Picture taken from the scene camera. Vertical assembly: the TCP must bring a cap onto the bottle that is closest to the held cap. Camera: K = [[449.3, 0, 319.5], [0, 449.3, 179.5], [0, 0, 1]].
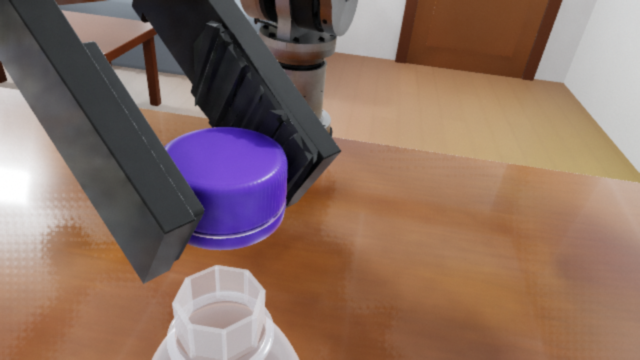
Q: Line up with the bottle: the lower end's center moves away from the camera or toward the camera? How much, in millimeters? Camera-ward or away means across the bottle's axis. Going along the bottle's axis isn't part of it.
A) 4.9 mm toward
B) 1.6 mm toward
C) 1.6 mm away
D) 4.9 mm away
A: A

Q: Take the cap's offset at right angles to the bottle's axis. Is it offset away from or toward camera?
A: Away

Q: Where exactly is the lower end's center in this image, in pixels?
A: [225, 209]

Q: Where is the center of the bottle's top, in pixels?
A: [220, 296]

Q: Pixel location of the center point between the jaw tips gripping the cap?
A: [244, 211]

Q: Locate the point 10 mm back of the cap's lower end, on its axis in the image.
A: [224, 176]

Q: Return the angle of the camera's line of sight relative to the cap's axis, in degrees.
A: 52

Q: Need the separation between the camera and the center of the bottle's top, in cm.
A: 13.0 cm

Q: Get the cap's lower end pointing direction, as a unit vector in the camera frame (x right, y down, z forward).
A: [-0.08, 0.83, 0.56]

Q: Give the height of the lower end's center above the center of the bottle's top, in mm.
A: 25.9

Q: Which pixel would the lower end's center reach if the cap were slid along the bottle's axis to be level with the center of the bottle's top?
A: [228, 282]
